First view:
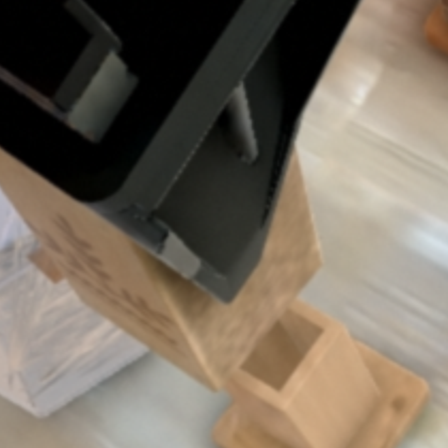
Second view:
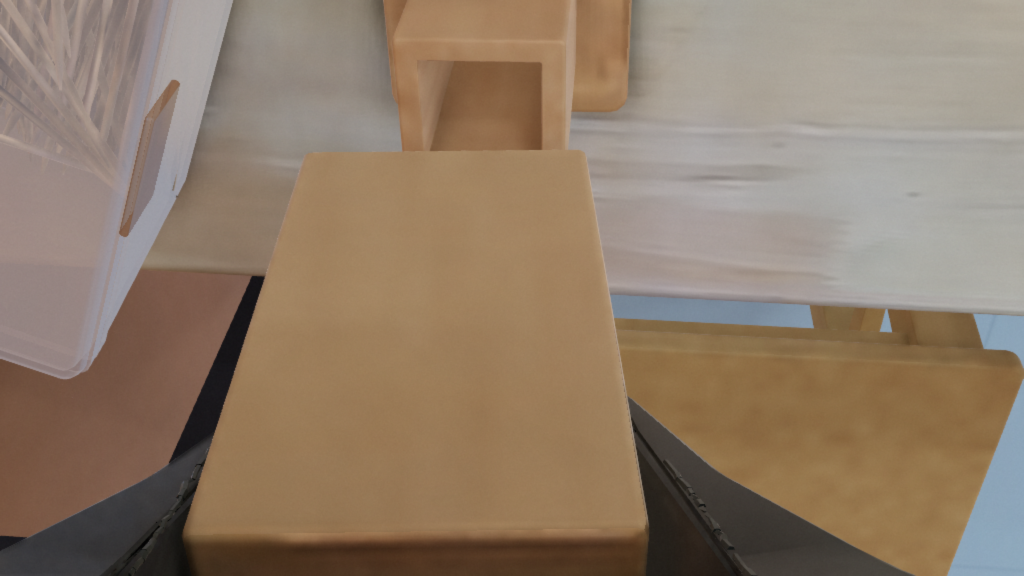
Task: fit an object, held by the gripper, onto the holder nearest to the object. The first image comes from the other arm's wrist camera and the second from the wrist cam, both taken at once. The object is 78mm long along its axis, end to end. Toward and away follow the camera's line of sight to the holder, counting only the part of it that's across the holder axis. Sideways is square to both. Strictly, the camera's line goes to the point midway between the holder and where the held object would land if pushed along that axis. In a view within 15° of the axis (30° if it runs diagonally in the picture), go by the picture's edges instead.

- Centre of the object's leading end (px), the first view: (203, 281)
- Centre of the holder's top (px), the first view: (270, 341)
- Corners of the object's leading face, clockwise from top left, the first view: (189, 174), (326, 262), (217, 395), (78, 301)
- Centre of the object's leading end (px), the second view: (450, 270)
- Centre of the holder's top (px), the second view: (481, 116)
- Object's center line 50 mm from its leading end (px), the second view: (439, 489)
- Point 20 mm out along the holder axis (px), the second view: (468, 173)
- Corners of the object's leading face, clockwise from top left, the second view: (302, 151), (587, 146), (579, 374), (330, 379)
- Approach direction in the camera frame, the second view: [0.08, -0.61, 0.78]
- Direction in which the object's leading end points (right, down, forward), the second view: [-0.02, -0.54, 0.84]
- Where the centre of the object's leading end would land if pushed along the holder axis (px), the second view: (478, 139)
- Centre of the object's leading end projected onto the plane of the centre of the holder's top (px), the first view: (258, 354)
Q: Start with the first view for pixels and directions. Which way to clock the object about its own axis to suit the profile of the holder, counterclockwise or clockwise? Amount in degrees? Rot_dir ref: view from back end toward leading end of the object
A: Counterclockwise, 0.5°
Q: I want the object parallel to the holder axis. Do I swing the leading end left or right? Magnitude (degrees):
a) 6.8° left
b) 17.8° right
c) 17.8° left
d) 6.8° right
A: d
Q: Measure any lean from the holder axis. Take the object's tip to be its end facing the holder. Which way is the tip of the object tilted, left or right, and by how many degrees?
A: Left, 6.8 degrees
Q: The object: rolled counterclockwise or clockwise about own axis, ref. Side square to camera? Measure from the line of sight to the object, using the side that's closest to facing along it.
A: Counterclockwise
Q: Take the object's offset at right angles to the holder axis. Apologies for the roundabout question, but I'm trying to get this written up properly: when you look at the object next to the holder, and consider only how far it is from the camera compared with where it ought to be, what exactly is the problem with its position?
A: It's too close to the camera
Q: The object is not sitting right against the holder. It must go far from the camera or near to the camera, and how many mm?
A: Far from the camera, by 1 mm.
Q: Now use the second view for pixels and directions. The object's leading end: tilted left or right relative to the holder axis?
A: Left
